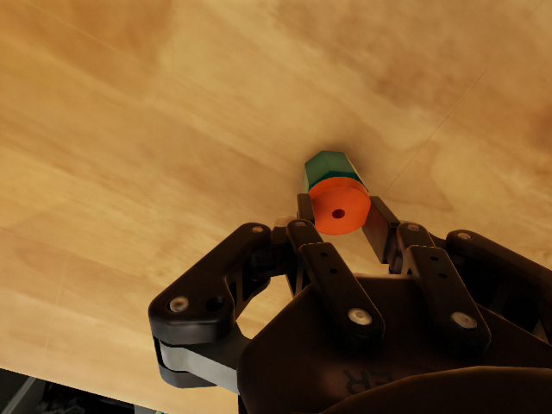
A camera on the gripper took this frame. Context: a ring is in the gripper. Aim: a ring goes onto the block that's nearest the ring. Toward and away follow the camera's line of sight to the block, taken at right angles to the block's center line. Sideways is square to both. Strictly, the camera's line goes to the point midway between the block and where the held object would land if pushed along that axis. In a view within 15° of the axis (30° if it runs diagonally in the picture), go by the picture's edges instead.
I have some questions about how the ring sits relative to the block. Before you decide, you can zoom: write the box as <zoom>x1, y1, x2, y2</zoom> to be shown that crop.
<zoom>280, 120, 400, 240</zoom>
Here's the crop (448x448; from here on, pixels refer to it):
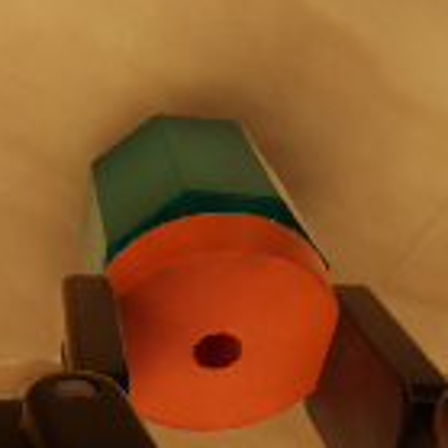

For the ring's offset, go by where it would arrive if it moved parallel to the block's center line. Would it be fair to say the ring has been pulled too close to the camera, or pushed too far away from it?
pulled

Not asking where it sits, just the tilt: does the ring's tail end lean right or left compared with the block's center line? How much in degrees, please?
Left, 5°

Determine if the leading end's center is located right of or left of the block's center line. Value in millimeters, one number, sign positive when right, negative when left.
-1

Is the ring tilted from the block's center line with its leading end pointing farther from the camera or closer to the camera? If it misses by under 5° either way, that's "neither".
Closer

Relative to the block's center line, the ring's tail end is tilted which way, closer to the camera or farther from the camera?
Farther
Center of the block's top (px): x=209, y=298
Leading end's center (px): x=208, y=306
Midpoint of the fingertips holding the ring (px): x=207, y=334
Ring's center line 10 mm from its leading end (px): x=217, y=350
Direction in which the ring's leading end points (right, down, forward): [0.02, -0.66, 0.75]
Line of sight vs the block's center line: 30°
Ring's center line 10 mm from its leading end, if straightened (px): x=219, y=339
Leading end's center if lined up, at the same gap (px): x=220, y=329
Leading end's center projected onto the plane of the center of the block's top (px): x=197, y=276
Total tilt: 12°
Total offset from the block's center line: 5 mm
